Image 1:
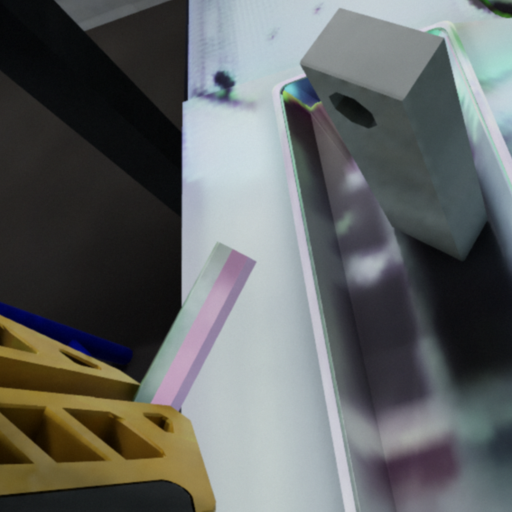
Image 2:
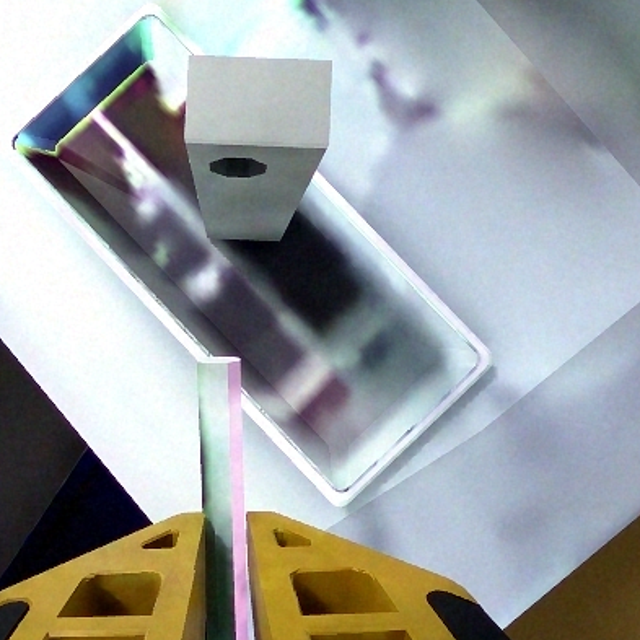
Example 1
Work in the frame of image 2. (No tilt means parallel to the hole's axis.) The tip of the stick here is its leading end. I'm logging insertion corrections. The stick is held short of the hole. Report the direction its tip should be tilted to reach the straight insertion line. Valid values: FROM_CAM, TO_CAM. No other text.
FROM_CAM
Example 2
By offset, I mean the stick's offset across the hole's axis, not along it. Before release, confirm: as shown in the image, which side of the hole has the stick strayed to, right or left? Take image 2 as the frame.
Left
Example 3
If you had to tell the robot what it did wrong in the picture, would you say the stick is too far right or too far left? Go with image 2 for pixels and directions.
I'd say it's too far left.
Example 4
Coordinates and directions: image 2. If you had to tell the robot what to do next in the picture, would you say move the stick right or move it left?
I'd say move it right.
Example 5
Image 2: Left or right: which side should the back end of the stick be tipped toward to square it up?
Left
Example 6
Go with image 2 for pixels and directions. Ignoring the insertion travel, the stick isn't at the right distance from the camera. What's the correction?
Move it farther from the camera.
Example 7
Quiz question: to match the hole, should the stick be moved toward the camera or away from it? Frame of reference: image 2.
Away from it
